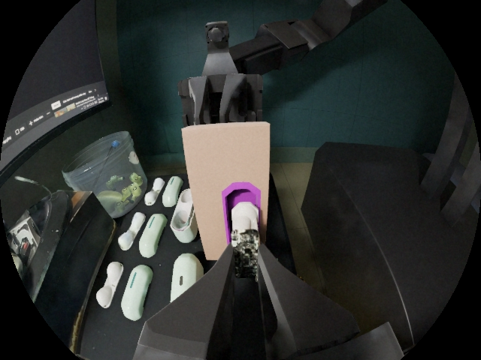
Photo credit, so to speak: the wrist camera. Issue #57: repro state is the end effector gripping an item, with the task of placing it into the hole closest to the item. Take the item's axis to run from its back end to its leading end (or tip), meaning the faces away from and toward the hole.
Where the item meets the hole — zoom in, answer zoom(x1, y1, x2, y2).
zoom(180, 170, 300, 290)
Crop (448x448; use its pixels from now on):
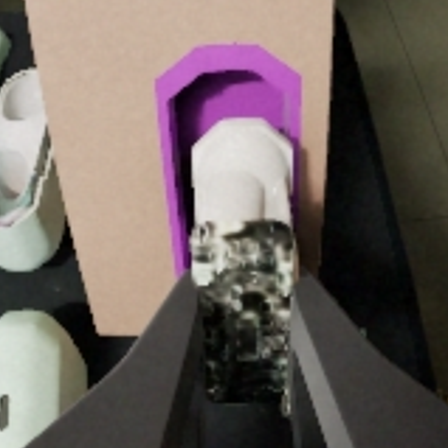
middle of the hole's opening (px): (232, 204)
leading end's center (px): (243, 244)
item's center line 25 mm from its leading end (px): (247, 339)
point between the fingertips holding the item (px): (245, 292)
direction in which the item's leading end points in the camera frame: [0.00, -0.34, 0.94]
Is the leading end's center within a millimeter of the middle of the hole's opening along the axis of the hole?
no
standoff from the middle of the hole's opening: 8.5 mm
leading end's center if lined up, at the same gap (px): (233, 232)
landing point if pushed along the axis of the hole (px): (242, 216)
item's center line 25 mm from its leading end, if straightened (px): (249, 346)
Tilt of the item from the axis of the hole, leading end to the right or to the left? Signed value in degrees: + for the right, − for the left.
+1
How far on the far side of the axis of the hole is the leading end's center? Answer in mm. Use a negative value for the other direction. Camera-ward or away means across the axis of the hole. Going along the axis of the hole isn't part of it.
+3.3
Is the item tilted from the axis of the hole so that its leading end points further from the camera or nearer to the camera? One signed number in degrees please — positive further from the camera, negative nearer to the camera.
+4
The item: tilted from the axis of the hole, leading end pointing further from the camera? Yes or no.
yes
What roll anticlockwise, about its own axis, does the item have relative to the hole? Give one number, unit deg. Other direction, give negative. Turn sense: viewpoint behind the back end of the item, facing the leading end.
-1
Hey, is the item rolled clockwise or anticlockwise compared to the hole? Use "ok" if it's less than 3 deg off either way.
ok
